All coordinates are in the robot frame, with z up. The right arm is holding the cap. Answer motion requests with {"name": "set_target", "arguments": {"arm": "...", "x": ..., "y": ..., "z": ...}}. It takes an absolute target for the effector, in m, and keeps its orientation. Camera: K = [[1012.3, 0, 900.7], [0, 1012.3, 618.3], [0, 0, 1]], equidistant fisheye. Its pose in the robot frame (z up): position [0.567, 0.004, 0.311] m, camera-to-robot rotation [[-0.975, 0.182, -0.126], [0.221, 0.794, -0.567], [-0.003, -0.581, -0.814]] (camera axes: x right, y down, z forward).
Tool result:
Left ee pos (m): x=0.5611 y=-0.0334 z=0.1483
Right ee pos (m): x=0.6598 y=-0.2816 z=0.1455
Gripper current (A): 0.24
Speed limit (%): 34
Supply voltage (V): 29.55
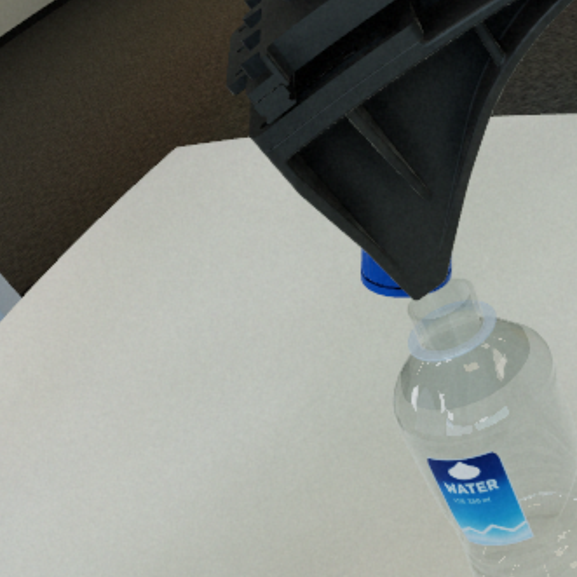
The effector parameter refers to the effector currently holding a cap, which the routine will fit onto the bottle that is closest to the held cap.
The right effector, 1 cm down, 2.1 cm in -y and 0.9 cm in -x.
{"name": "set_target", "arguments": {"arm": "right", "x": 0.6508, "y": -0.3026, "z": 0.1355}}
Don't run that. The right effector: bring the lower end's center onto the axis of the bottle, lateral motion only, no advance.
{"name": "set_target", "arguments": {"arm": "right", "x": 0.6523, "y": -0.2835, "z": 0.1455}}
